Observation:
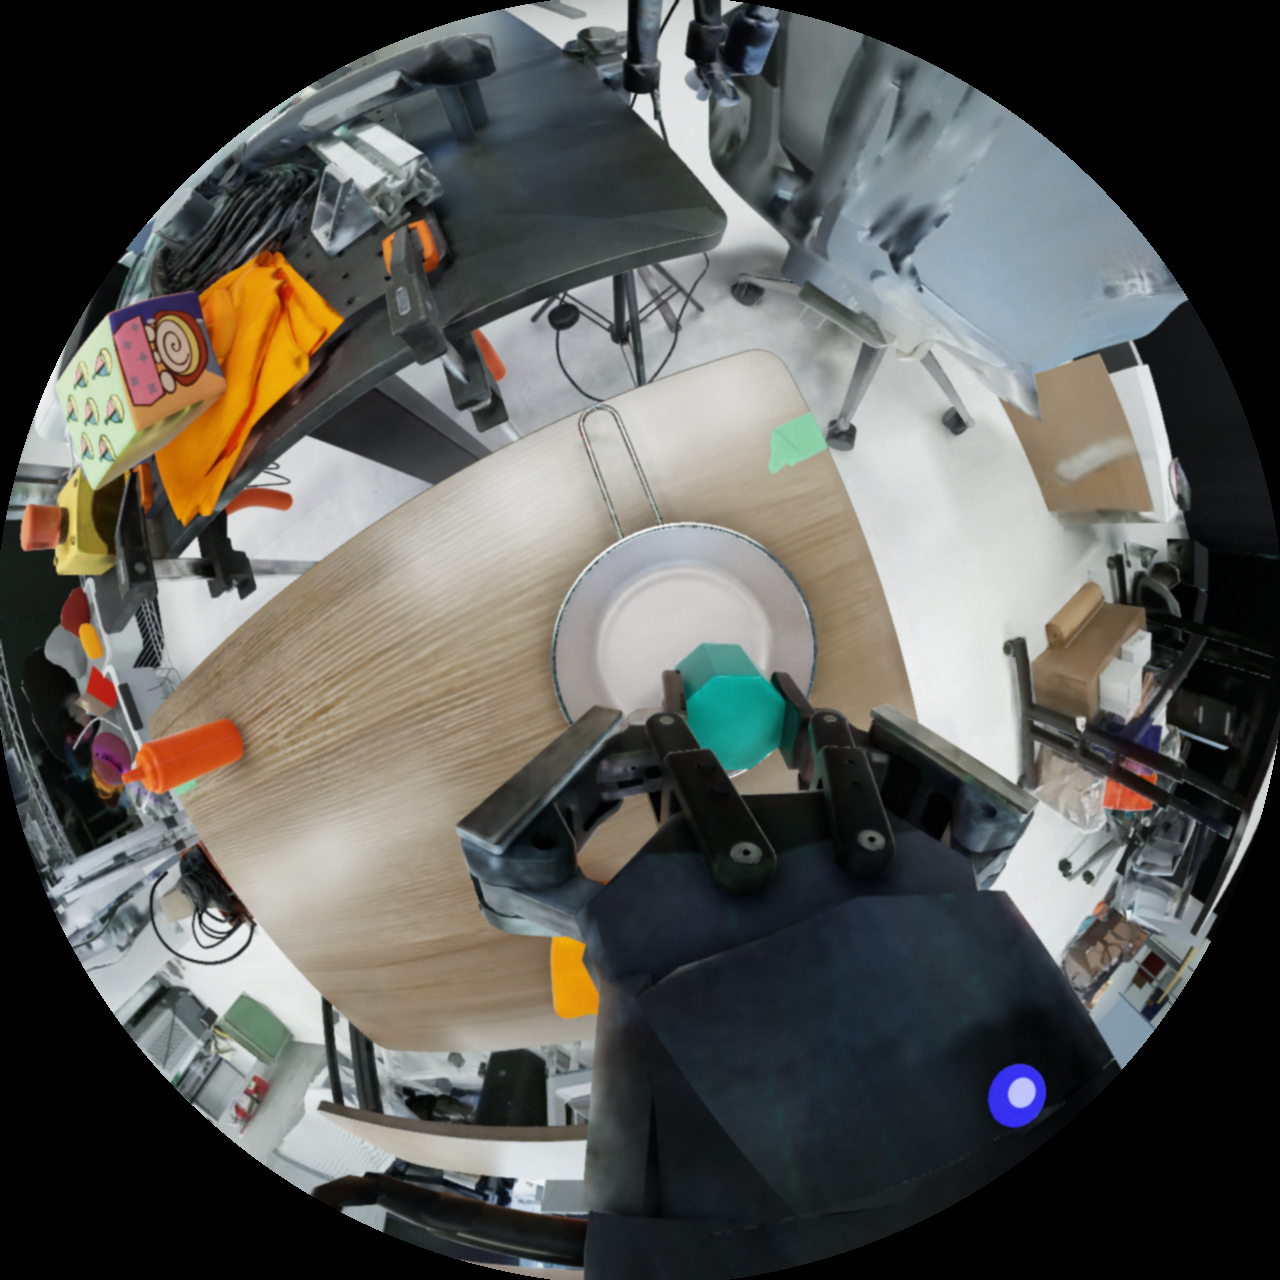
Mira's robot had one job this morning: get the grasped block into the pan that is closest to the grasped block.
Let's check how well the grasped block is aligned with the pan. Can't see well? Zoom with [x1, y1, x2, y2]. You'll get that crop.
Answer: [400, 440, 850, 890]
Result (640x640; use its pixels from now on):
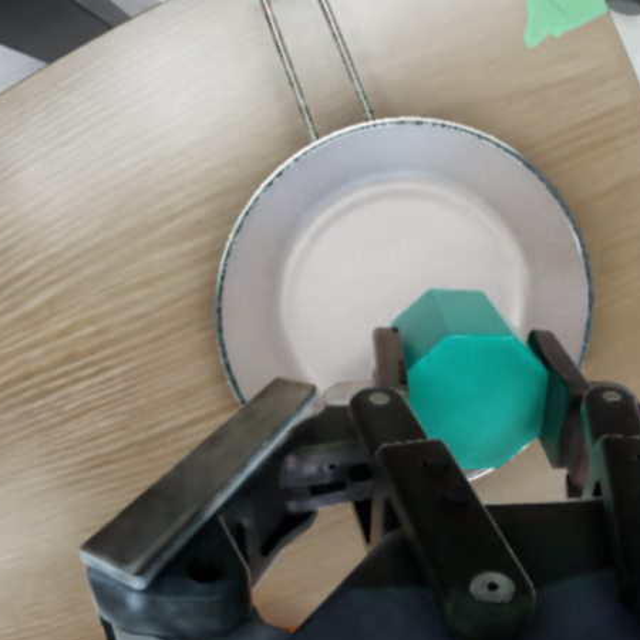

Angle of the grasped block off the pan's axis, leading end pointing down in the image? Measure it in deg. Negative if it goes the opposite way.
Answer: -7
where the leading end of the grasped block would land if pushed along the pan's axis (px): (434, 326)

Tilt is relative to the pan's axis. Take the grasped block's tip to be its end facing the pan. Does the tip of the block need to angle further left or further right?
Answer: Further left

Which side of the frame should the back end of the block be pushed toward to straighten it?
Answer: Right

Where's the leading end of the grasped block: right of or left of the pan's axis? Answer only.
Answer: right

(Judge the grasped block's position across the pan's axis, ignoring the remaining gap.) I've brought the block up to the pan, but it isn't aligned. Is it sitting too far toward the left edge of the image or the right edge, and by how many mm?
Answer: The right edge, 8.1 mm

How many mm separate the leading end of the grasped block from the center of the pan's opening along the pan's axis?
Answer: Unclear from nearly end-on: about 23 to 46 mm. A look from the side would help.

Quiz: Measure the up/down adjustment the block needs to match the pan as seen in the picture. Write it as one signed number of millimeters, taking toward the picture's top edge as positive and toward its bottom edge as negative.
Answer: +3.5 mm

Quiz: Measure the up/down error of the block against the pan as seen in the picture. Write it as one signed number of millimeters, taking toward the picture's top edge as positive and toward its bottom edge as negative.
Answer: -3.5 mm
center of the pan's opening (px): (412, 317)
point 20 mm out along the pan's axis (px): (421, 329)
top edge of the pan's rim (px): (413, 125)
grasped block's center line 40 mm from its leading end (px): (475, 404)
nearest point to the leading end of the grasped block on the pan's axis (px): (425, 336)
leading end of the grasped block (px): (451, 346)
